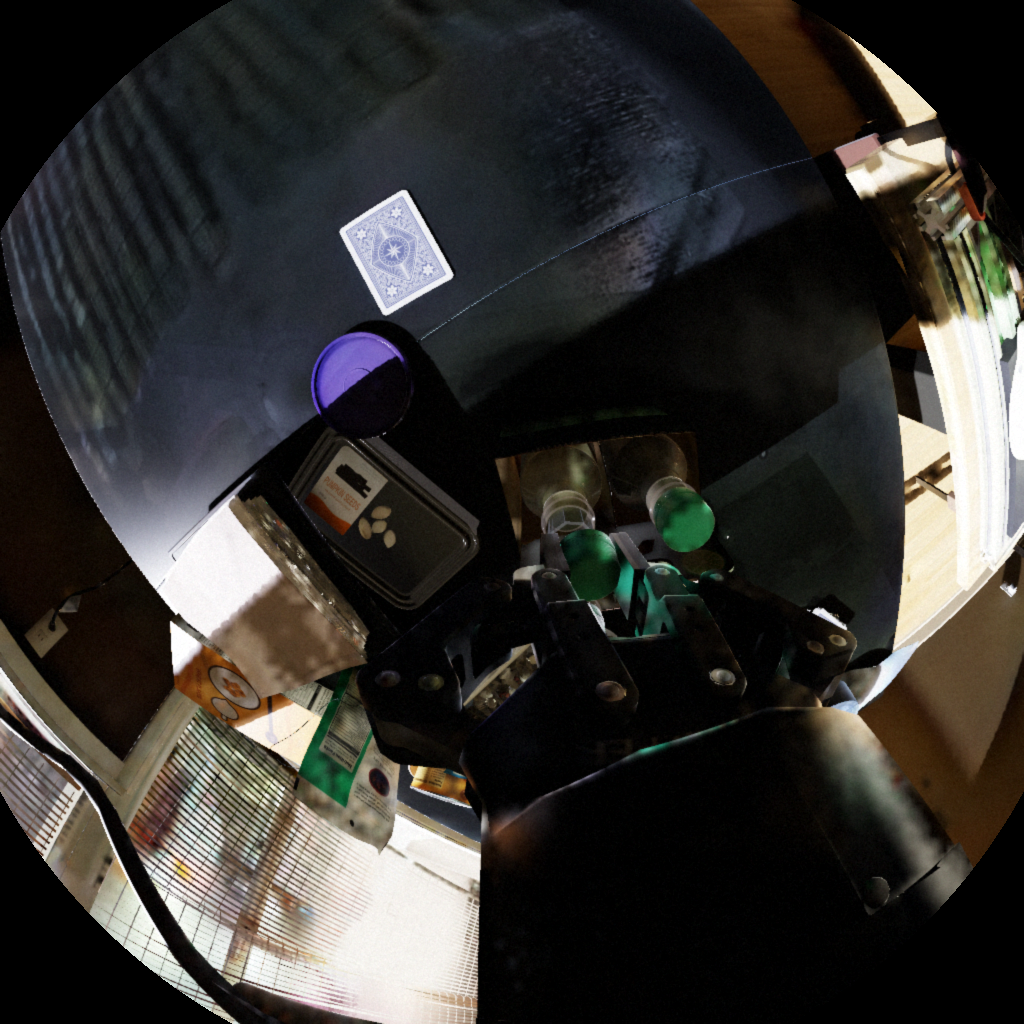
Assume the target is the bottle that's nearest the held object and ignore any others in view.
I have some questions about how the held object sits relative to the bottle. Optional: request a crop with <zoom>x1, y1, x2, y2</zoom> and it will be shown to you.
<zoom>530, 500, 650, 620</zoom>
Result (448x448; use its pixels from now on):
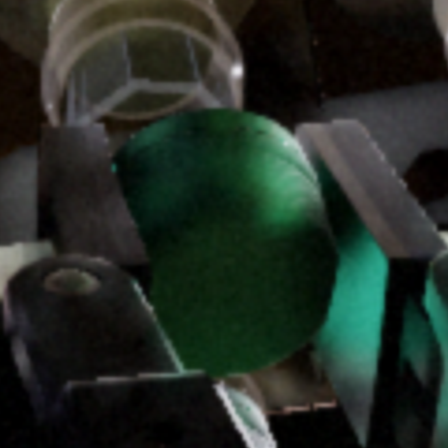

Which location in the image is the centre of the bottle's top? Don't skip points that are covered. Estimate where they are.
[156, 156]

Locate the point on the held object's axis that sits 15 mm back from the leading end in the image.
[224, 285]

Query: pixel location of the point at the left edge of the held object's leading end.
[95, 218]

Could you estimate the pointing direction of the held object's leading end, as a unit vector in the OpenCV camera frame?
[-0.01, -0.56, 0.83]

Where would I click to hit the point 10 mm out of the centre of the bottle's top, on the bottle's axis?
[164, 201]

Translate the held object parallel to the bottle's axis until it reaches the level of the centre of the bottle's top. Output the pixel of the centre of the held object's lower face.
[198, 174]

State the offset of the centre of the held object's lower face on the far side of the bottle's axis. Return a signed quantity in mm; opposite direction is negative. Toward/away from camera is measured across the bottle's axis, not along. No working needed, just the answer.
3.5

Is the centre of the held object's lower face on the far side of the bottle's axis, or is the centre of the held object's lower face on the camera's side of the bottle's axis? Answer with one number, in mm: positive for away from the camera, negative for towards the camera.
3.5

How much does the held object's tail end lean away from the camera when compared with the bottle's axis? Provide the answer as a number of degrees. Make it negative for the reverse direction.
9.1

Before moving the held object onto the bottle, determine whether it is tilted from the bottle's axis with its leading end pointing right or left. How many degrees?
Left, 0.9°
